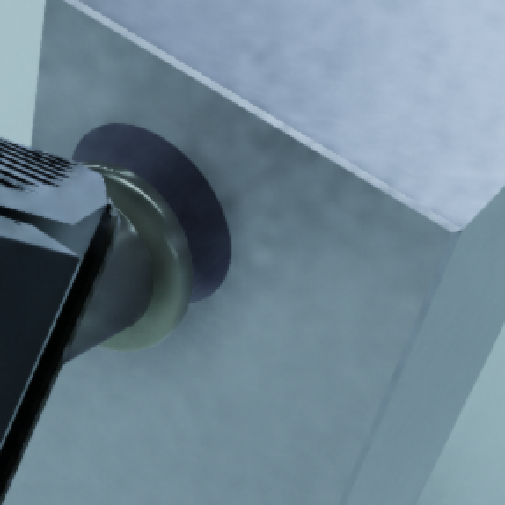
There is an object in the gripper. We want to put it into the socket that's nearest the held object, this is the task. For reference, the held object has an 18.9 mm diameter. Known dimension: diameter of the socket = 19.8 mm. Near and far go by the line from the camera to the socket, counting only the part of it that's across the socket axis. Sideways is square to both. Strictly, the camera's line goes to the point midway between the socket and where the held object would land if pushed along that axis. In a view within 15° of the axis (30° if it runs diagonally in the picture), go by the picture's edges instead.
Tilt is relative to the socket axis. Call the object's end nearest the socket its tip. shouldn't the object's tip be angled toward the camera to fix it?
yes

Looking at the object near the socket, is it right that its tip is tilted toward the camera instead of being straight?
No

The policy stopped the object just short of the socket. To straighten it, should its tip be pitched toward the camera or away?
Its tip should be pitched toward the camera.

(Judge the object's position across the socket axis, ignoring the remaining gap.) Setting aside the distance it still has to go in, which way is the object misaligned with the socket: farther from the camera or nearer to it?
Farther

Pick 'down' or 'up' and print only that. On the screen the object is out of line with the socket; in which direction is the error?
down

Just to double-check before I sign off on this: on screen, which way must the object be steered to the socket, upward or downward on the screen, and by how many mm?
Upward, 1.0 mm

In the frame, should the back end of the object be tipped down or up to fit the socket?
down

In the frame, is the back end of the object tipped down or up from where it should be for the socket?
up
